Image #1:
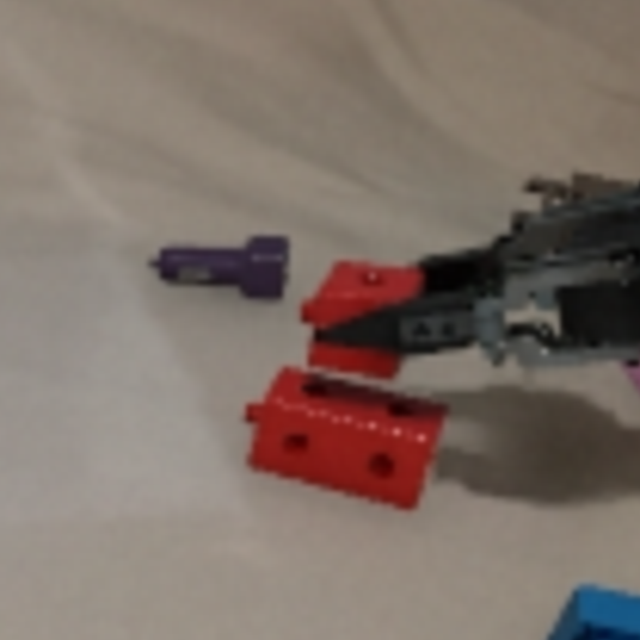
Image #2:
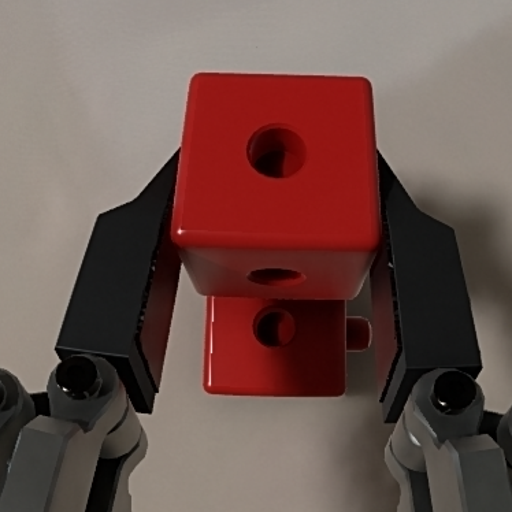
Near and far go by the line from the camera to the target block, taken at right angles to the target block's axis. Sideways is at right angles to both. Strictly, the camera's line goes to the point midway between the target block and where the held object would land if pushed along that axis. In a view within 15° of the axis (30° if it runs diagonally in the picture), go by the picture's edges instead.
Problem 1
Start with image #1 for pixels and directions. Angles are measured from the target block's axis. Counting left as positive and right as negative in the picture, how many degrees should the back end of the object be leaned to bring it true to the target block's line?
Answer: -6°
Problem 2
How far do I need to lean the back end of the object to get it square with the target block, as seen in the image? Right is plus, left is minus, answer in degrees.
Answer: 6°
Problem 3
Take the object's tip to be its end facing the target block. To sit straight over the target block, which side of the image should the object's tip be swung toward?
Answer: Left
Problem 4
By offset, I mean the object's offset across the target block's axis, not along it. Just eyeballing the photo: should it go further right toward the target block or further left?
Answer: It should go further right.
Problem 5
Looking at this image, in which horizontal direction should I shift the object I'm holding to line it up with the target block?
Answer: To the right.
